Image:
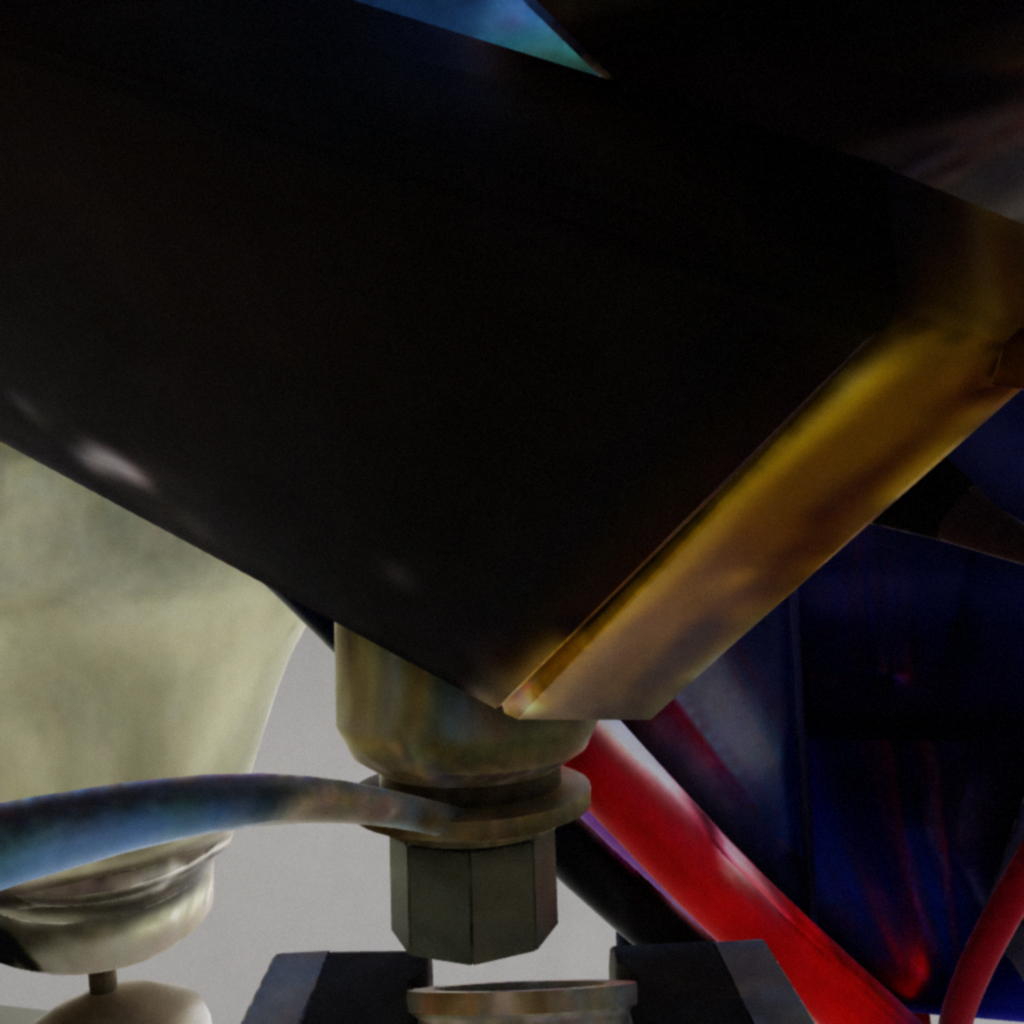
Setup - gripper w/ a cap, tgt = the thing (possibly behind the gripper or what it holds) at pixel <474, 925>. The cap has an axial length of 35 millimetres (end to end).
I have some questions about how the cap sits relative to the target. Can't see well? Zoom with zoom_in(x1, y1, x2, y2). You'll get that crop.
zoom_in(350, 634, 740, 1024)
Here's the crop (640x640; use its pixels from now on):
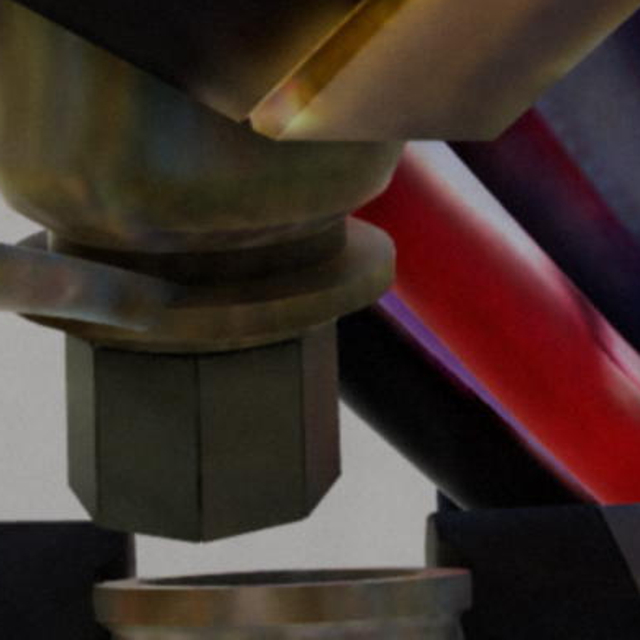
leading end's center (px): (281, 576)
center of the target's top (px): (204, 479)
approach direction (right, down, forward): [-0.03, -1.00, 0.06]
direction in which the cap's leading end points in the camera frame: [-0.03, -0.89, 0.45]
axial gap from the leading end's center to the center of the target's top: 6.2 mm
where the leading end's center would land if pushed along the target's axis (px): (278, 455)
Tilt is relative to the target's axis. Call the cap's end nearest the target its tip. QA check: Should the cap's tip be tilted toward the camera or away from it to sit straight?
The tip should be tilted 23° toward the camera.
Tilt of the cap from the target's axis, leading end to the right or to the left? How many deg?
0°
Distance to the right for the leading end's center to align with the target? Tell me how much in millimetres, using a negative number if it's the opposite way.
-3.8
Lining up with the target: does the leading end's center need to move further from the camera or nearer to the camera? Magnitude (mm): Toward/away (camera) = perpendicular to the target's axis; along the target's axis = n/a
nearer, 2.6 mm
